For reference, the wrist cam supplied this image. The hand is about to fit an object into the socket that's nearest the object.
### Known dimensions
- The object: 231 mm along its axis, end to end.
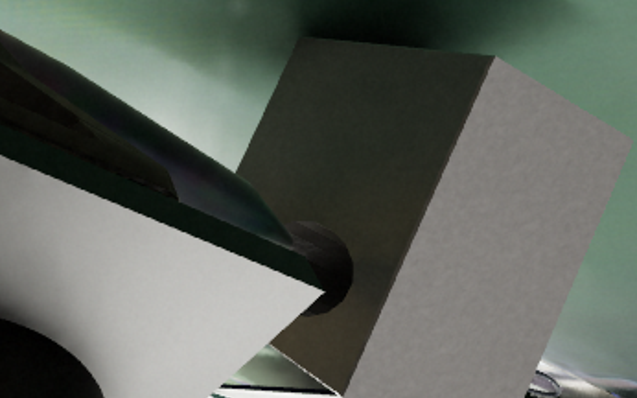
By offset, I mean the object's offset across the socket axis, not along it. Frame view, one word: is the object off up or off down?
up
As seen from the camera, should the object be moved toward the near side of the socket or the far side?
near
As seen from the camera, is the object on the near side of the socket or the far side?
far
